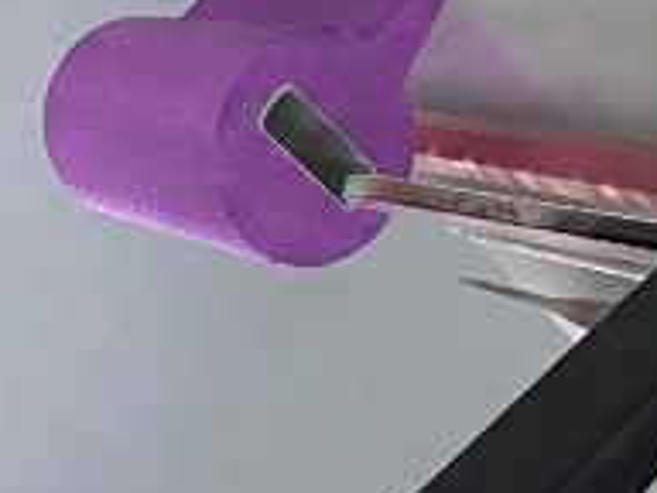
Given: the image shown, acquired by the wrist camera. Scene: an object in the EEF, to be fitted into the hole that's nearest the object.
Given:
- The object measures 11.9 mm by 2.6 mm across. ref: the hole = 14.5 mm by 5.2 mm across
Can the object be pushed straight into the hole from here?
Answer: No. Swing the object's tail end 7 degrees to the near side, pivoting on its leading end. Twist it 22 degrees clockwise, as seen from its tail end. Move the object 3.6 mm toward the top of the picture and 4.0 mm to the near side. Then slide it straight in.
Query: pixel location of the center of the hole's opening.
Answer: x=318, y=148
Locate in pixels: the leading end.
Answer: x=356, y=191
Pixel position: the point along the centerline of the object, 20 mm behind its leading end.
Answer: x=494, y=215
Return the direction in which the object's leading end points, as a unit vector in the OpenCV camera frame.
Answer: [-0.71, -0.03, 0.70]
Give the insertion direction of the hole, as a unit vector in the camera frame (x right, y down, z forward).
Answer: [-0.62, -0.03, 0.78]
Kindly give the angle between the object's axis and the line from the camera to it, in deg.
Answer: 41
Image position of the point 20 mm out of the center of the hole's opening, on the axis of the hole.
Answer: x=435, y=169
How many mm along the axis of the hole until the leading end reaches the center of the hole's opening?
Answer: 2.4 mm
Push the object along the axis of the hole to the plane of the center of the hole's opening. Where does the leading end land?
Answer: x=343, y=188
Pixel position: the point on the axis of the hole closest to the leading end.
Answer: x=331, y=150
